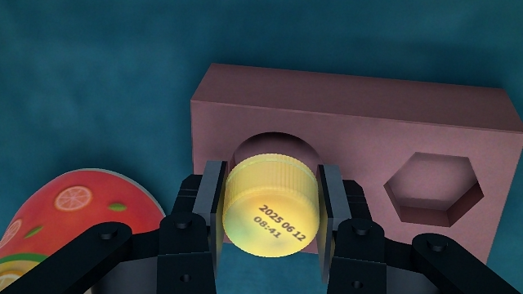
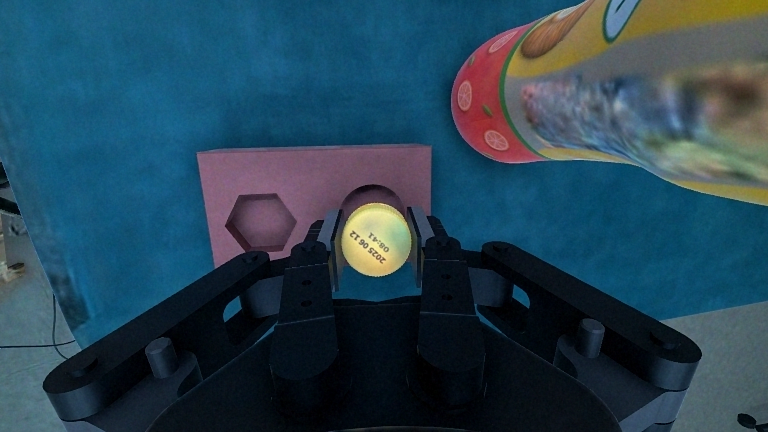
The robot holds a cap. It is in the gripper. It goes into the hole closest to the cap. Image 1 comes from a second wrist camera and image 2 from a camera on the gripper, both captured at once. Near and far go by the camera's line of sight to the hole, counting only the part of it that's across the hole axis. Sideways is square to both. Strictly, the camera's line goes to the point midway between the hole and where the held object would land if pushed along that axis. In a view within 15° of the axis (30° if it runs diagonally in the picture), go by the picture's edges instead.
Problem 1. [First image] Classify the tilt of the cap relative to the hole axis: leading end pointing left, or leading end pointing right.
left
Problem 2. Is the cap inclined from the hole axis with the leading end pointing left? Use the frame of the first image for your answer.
yes
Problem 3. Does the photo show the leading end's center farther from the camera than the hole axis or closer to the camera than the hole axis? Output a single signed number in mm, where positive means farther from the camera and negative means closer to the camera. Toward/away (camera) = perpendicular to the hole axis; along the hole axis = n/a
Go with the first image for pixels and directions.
-4.2
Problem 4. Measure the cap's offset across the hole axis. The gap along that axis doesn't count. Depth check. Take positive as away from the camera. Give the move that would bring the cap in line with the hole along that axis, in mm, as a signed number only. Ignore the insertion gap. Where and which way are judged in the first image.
+4.2
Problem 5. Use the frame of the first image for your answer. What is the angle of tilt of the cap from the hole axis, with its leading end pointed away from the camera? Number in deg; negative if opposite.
-5
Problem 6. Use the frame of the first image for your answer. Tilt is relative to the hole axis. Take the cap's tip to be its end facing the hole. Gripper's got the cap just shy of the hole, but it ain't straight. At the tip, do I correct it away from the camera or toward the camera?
Away
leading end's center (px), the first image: (271, 190)
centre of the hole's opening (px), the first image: (276, 174)
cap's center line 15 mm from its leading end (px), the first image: (270, 221)
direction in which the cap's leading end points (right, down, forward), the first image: [0.03, -0.59, 0.80]
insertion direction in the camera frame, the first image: [0.14, -0.50, 0.85]
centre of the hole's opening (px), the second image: (372, 217)
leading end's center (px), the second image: (376, 235)
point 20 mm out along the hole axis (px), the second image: (377, 228)
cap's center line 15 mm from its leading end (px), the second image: (376, 242)
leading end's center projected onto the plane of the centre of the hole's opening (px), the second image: (372, 225)
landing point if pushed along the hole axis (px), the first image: (277, 164)
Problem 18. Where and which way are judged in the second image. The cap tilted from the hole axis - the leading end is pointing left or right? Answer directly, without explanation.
right
